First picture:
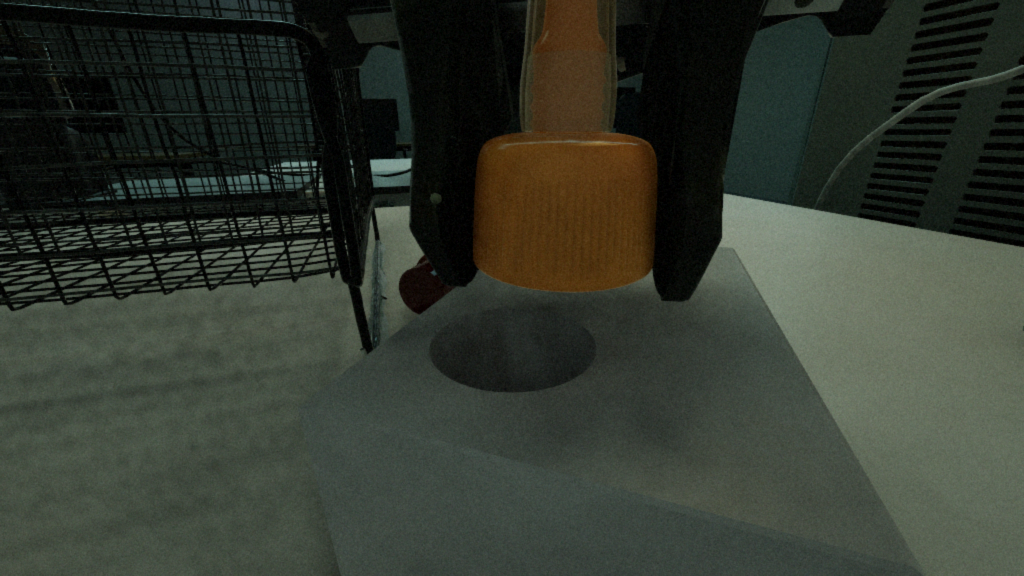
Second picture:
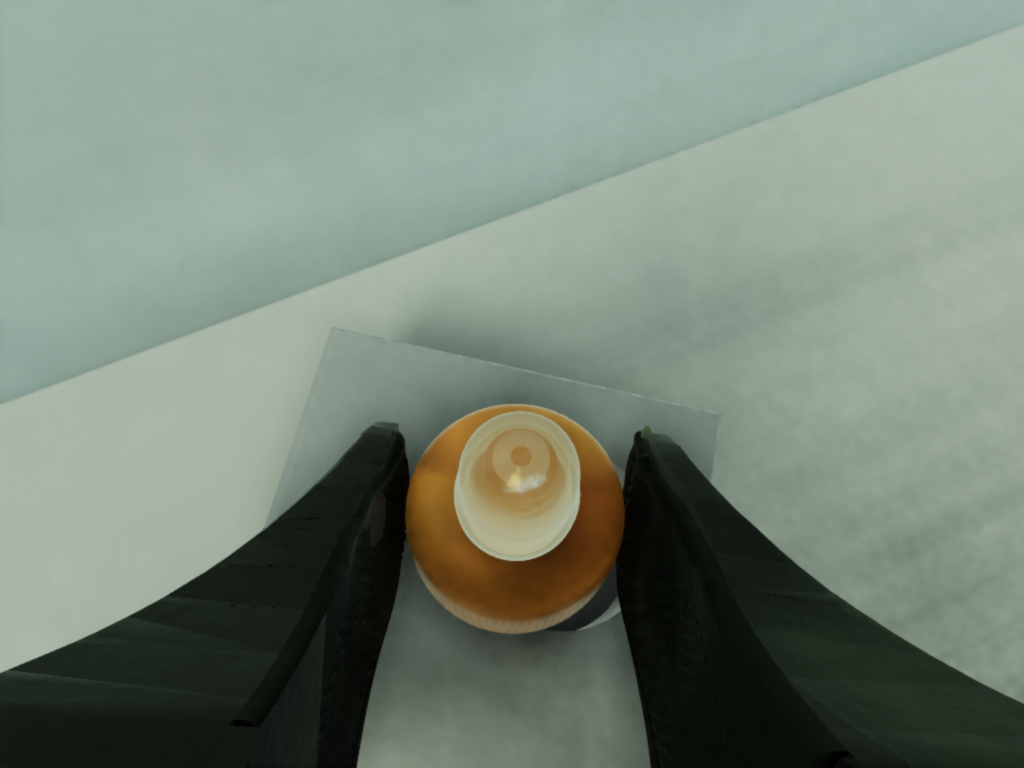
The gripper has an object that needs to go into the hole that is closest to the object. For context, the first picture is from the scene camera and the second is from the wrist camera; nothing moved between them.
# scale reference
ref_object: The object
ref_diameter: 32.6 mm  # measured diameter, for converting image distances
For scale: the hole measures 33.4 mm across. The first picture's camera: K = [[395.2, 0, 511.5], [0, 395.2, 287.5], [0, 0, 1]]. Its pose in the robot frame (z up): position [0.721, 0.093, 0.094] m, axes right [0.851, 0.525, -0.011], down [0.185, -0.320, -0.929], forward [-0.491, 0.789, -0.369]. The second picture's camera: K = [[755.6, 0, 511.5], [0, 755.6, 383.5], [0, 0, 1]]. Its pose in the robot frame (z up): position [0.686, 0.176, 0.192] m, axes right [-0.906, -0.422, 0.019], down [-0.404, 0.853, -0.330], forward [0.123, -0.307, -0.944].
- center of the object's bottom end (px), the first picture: (560, 258)
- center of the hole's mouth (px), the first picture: (512, 342)
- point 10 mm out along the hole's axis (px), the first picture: (512, 296)
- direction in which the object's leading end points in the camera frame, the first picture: [0.00, 0.92, 0.39]
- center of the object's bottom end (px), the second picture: (513, 525)
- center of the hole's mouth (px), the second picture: (561, 534)
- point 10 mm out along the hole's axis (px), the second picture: (566, 525)
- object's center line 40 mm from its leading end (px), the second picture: (516, 460)
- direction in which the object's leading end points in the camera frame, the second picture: [-0.01, 0.35, 0.94]
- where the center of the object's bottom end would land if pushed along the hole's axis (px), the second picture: (511, 540)
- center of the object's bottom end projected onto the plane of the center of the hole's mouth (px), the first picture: (557, 341)

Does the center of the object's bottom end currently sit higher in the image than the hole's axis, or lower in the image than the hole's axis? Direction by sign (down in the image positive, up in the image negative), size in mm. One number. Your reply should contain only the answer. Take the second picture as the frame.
1.1

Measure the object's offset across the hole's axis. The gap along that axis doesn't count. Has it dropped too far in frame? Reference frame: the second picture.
Yes

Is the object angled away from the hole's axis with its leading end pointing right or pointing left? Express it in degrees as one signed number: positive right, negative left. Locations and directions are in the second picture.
1

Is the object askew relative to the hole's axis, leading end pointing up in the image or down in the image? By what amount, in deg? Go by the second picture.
down, 1°

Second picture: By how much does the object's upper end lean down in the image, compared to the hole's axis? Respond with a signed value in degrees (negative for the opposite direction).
-1

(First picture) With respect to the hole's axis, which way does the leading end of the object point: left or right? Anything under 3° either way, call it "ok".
ok

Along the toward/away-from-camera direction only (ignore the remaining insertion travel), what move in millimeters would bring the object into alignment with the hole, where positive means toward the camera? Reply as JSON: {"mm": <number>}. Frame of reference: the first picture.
{"mm": 0.6}

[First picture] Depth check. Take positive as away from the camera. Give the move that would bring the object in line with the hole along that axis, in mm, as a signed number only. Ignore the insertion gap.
-0.6
